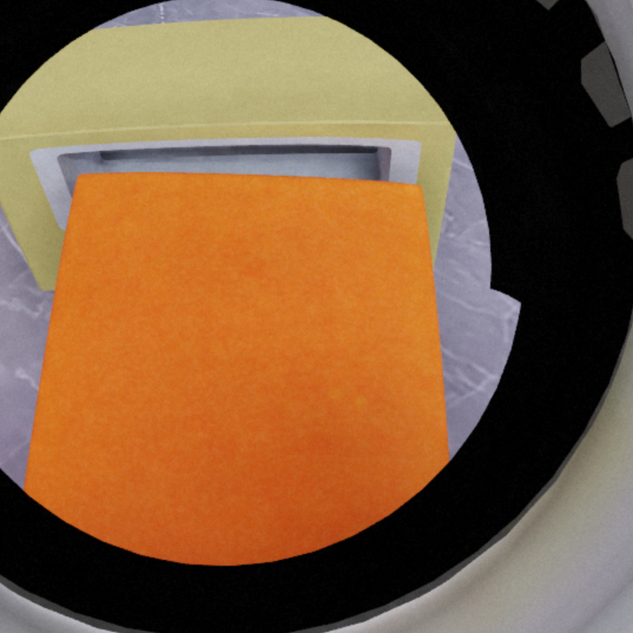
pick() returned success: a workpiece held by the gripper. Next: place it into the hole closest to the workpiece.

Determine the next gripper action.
Swing the workpiece's tail end 2° to the left and 8° toward the viewer, pivoting on its leading end. Twist it 6° anticlockwise, as seen from its tail end. Move the workpiece 6.0 mm to the left and 0.7 mm away from the viewer. Then guide it straight in.
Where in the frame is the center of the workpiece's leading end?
[249, 201]
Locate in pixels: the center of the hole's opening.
[223, 184]
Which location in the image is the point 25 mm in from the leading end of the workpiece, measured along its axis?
[245, 304]
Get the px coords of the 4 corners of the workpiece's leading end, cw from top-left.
[79, 166], [422, 179], [403, 237], [95, 226]
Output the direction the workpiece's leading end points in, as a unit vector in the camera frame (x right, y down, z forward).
[0.03, -0.87, 0.49]
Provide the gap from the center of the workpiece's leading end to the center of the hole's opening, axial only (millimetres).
5.1
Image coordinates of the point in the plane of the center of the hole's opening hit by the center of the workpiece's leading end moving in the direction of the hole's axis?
[251, 185]
